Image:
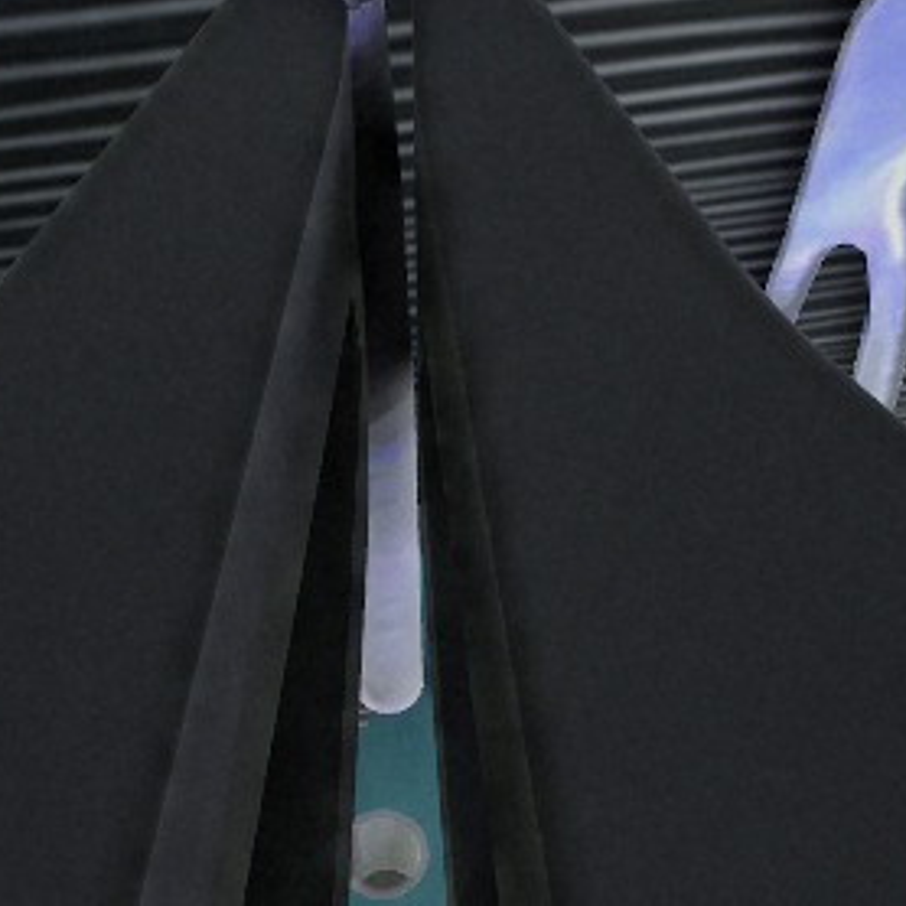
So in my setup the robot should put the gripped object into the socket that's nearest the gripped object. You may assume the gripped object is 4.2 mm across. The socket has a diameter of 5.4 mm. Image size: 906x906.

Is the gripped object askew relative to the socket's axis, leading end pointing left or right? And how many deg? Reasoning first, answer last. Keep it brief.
Leading end at [388, 685]
50 mm back along its center line: [353, 81]
If it were straight, that would be at [346, 72]
The difference has a component of 6.0 px right
At about 26.67 px/mm, that's 6.0 / 26.67 = 0.2 mm
Its tail end leans asin(0.2 / 50) = 0° that way
=> 0°
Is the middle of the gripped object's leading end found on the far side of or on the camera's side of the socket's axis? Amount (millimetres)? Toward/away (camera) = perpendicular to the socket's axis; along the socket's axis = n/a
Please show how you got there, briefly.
Leading end at [388, 685], socket at [382, 853]
Gap along the axis ≈ 22.0 mm
Pushed straight in, it lands at [398, 826]
Its miss has a component of 25.6 px away from the camera
Scale that way ≈ 13.36 px/mm
Offset = 25.6 / 13.36 = 1.9 mm
=> Far side, 1.9 mm
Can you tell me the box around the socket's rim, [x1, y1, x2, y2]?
[344, 817, 420, 890]
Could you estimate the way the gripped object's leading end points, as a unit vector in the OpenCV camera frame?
[0.04, 0.60, 0.80]
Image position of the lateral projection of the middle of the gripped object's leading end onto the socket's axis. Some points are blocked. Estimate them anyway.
[369, 716]
